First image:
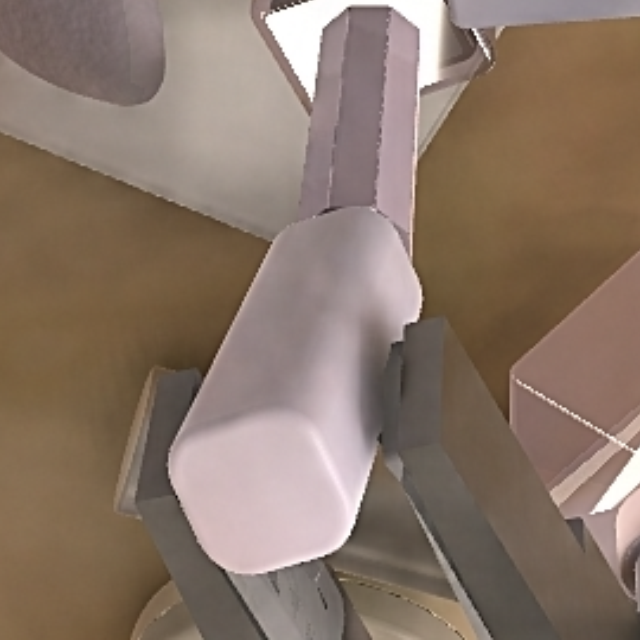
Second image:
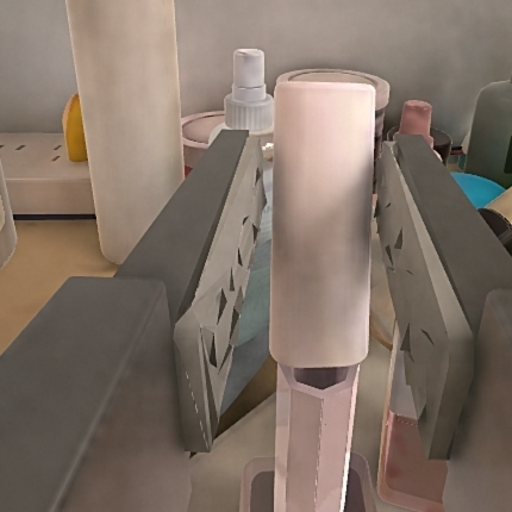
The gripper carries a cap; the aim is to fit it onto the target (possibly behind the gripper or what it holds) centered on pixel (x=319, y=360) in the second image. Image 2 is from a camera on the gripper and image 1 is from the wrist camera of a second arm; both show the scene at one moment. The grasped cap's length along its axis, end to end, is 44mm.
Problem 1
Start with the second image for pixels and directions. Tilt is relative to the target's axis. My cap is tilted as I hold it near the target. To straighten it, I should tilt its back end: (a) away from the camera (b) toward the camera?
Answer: b

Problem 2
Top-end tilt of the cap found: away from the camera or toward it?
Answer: The top end is tilted 17° away from the camera.

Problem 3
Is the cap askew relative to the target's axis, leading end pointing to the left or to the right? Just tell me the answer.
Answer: right

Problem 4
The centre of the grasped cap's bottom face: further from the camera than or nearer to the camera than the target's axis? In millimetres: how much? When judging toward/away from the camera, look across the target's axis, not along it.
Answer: 0.2 mm further
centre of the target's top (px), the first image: (353, 251)
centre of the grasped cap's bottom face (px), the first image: (346, 276)
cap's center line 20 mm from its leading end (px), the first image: (310, 365)
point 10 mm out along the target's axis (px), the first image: (347, 314)
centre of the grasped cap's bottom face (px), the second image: (317, 340)
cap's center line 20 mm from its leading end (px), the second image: (319, 224)
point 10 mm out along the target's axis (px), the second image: (322, 314)
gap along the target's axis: 4.1 mm
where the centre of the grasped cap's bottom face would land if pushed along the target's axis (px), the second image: (315, 358)
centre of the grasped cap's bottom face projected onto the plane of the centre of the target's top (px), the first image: (348, 251)
